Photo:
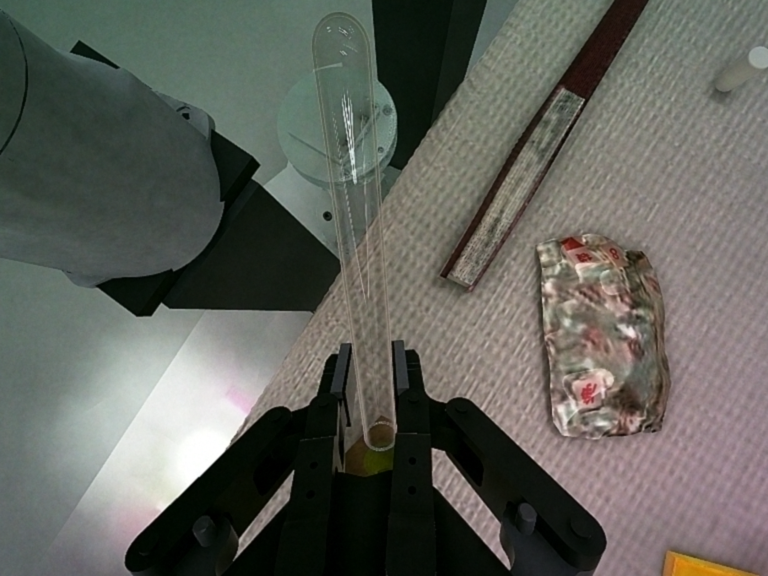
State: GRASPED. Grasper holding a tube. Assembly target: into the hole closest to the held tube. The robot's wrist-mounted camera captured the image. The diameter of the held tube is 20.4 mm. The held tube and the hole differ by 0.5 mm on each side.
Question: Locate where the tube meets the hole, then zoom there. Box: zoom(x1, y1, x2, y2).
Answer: zoom(310, 290, 500, 480)
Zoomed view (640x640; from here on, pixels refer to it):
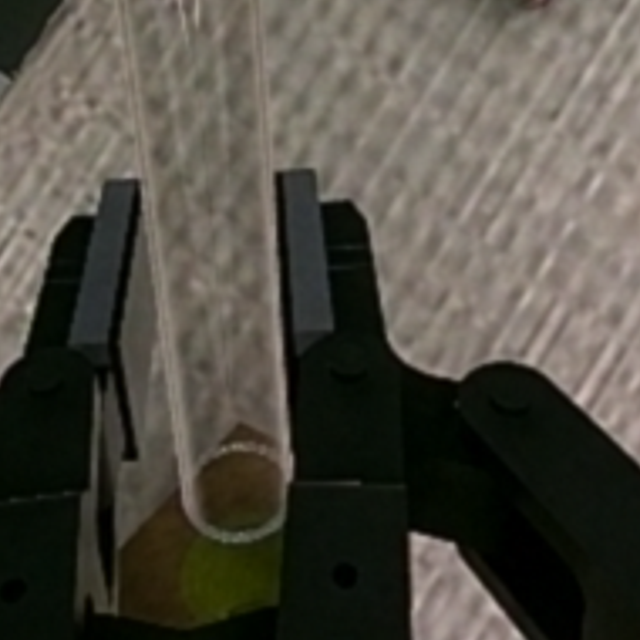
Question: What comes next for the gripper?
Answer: Tilt the tube's rear end 4° to the far side, pivoting on its leading end. Shift the tube 0.8 mm right and 1.9 mm to the near side. Then slide it straight in.
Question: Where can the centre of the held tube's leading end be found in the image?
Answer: (239, 492)
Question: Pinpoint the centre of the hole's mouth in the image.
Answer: (252, 572)
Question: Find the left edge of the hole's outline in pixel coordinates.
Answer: (194, 580)
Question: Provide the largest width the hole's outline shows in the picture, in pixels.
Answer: 116
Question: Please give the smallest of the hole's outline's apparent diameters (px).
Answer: 101
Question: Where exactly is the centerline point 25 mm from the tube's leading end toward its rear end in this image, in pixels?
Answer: (228, 390)
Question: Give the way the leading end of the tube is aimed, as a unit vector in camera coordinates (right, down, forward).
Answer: [0.07, 0.89, 0.45]
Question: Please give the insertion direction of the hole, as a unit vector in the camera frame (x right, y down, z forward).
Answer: [0.08, 0.92, 0.38]
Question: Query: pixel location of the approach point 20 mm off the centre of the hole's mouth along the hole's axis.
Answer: (243, 491)
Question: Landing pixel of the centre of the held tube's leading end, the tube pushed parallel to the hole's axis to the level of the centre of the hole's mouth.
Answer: (247, 564)
